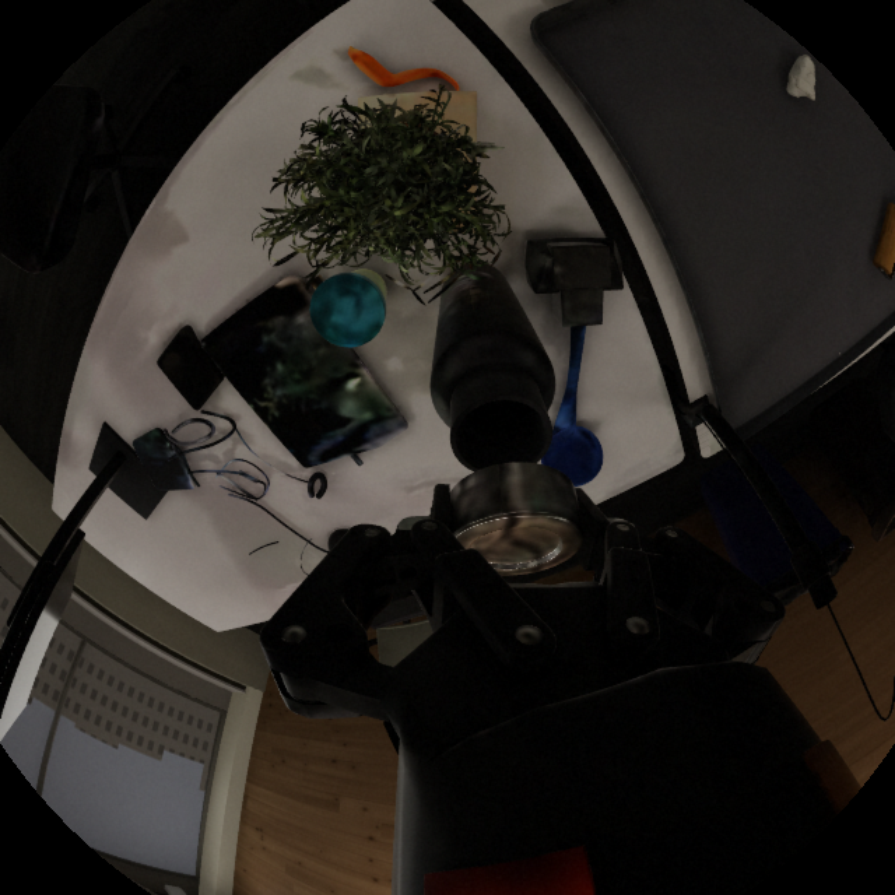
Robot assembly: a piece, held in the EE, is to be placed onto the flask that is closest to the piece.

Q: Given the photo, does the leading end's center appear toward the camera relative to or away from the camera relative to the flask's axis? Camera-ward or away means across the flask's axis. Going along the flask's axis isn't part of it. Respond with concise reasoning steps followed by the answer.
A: Leading end at [511, 502], flask at [501, 439]
Gap along the axis ≈ 26.4 mm
Pushed straight on, it lands at [505, 462]
Its miss has a component of 23.3 px away from the camera
Scale that way ≈ 1.62 px/mm
Offset = 23.3 / 1.62 = 14.4 mm
Answer: away
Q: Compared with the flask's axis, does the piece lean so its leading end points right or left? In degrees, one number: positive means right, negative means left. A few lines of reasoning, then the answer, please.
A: Leading end at [511, 502]
20 mm back along its center line: [515, 543]
If it were straight, that would be at [517, 538]
The difference has a component of 2.3 px left
At about 2.48 px/mm, that's 2.3 / 2.48 = 0.9 mm
Its back end leans asin(0.9 / 20) = 3° that way, so its leading end points right
Answer: 3
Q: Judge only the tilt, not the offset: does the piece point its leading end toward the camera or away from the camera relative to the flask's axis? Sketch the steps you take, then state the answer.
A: If it were straight, the piece would be seen about 48° from end-on
It's seen about 57° from end-on
Its back end leans 57 - 48 = 9° away from the camera, so its leading end points toward the camera
Answer: toward
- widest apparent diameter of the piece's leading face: 128 px
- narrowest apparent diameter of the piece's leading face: 71 px
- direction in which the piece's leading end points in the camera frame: [0.02, -0.74, 0.67]
